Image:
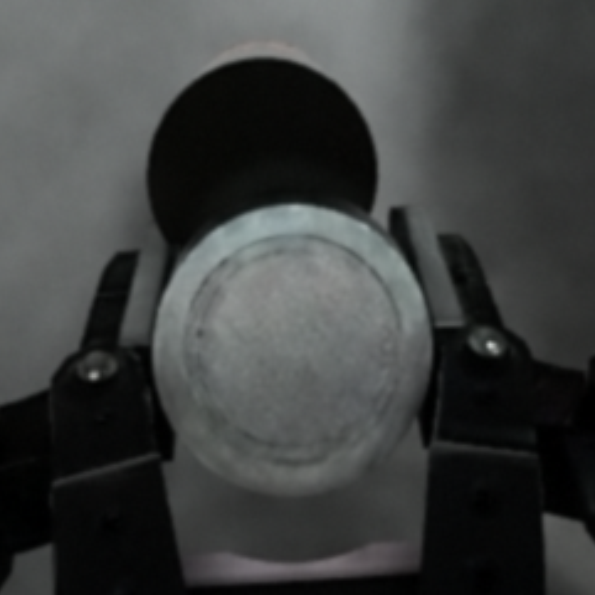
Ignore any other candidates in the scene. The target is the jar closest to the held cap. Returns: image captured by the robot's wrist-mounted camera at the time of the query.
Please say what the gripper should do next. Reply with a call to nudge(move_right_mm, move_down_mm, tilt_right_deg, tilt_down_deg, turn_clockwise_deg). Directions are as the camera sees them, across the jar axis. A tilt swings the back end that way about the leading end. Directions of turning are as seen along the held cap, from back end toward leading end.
nudge(-4.5, -20.2, 1, 0, 0)
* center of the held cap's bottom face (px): (291, 320)
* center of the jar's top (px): (262, 174)
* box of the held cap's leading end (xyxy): [162, 188, 419, 454]
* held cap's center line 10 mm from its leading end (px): (293, 342)
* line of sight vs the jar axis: 10°
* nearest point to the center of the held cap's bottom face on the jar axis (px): (263, 189)
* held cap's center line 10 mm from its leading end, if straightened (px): (293, 343)
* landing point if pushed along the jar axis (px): (289, 293)
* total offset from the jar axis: 21 mm
